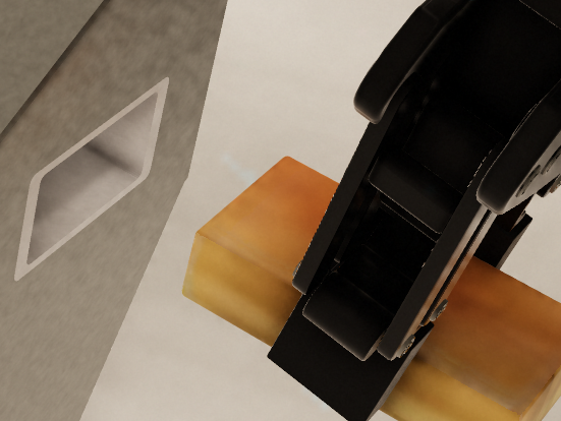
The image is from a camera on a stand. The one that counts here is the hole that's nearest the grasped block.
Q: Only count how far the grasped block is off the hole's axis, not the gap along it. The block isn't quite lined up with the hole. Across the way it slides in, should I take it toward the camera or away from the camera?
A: away
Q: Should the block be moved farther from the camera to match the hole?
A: Yes
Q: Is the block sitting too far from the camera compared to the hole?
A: No
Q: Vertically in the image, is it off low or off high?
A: High
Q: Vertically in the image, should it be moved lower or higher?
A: Lower
